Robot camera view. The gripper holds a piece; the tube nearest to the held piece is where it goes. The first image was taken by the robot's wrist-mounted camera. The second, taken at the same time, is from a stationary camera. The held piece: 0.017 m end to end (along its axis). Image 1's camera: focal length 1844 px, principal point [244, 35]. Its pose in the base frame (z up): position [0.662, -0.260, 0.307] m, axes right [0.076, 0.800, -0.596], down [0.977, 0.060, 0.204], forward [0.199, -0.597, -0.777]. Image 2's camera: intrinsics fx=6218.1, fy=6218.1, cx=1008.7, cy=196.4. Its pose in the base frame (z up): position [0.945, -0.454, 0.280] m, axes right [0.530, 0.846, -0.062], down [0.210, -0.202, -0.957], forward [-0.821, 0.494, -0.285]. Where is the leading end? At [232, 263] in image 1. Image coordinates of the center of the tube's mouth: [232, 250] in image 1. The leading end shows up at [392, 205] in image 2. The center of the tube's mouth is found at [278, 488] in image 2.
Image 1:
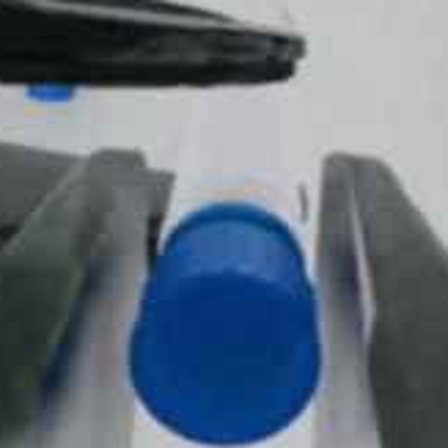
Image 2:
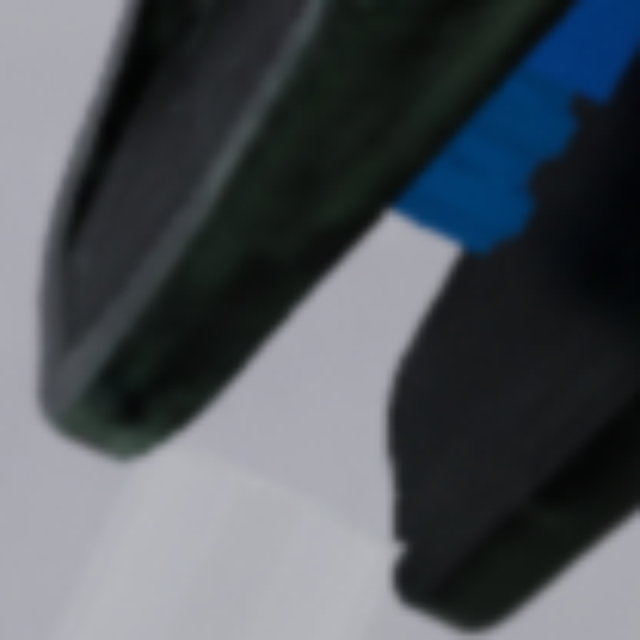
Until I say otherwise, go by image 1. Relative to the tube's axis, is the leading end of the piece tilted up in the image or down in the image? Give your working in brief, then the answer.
Leading end at [232, 263]
10 mm back along its center line: [227, 318]
If it were straight, that would be at [229, 300]
The difference has a component of 18.2 px down in the image
At about 13.86 px/mm, that's 18.2 / 13.86 = 1.3 mm
Its tail end leans asin(1.3 / 10) = 7° that way, so its leading end points up in the image
Answer: up

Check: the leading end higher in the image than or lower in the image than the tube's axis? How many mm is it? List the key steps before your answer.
Leading end at [232, 263], tube at [232, 250]
Gap along the axis ≈ 13.4 mm
Pushed straight in, it lands at [236, 220]
Its miss has a component of 30.1 px up in the image
Scale that way ≈ 11.82 px/mm
Offset = 30.1 / 11.82 = 2.5 mm
Answer: higher, 2.5 mm

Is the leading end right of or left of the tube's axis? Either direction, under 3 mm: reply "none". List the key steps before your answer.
Leading end at [232, 263], tube at [232, 250]
Gap along the axis ≈ 13.4 mm
Pushed straight in, it lands at [236, 220]
Its miss has a component of 4.2 px right
Scale that way ≈ 12.13 px/mm
Offset = 4.2 / 12.13 = 0.3 mm
Answer: none

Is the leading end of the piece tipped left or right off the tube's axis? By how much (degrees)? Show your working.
Leading end at [232, 263]
10 mm back along its center line: [227, 318]
If it were straight, that would be at [229, 300]
The difference has a component of 1.8 px left
At about 14.31 px/mm, that's 1.8 / 14.31 = 0.1 mm
Its tail end leans asin(0.1 / 10) = 1° that way, so its leading end points right
Answer: right, 1 degree
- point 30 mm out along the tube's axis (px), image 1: [222, 366]
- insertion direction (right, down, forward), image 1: [0.01, -0.14, 0.99]
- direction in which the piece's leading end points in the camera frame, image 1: [0.03, -0.27, 0.96]
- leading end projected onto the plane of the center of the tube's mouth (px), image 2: [261, 481]

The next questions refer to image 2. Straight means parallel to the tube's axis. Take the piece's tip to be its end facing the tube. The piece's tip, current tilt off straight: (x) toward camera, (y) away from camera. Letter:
y

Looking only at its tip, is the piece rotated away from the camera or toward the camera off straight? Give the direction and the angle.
Away from the camera, 7°

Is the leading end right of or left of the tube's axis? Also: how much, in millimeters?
left, 0.8 mm

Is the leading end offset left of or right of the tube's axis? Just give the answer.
left
